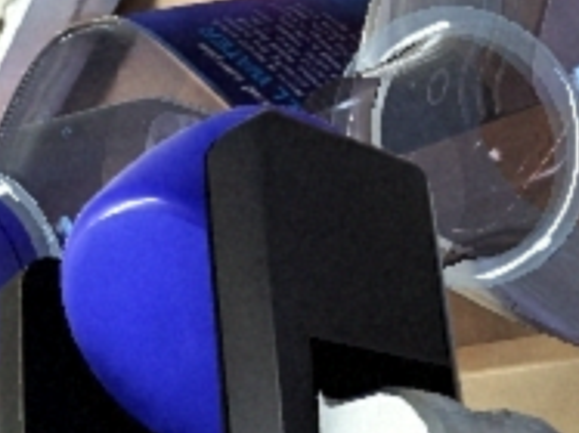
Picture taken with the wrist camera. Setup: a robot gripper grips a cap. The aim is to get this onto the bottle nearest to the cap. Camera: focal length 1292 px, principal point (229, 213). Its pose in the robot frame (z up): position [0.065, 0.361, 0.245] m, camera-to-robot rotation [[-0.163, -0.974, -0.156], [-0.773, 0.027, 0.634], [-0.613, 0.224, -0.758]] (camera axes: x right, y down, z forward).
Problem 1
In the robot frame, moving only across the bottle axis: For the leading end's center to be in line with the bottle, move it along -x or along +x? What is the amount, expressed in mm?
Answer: 3.4 mm +x
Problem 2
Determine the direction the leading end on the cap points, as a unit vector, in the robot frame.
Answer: [0.20, 0.04, -0.98]
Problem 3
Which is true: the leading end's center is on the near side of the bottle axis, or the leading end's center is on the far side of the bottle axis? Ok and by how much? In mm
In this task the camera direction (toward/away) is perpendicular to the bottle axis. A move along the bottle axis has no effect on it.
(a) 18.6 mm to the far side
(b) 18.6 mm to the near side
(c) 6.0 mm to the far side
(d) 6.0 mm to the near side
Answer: c
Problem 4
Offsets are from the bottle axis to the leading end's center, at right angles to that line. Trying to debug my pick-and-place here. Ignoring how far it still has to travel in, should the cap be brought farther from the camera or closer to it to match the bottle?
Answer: Closer
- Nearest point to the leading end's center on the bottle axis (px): (329, 198)
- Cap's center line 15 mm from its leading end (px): (214, 299)
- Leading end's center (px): (292, 232)
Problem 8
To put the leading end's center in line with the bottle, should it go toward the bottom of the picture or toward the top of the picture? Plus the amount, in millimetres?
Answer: 1.9 mm up
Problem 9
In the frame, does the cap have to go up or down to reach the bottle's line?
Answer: It has to go up in the frame.
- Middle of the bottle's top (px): (367, 183)
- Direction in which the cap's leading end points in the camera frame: [0.53, -0.42, 0.74]
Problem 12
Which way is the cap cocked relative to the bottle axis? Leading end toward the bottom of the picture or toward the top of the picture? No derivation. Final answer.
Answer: Up
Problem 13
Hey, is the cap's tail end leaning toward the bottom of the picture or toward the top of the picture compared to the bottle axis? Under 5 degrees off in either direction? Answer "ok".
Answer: Down
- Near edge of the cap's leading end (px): (402, 189)
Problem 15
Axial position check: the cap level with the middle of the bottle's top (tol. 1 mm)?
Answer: No
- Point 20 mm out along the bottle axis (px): (253, 227)
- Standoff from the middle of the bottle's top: 7.2 mm
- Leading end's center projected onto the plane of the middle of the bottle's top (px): (331, 216)
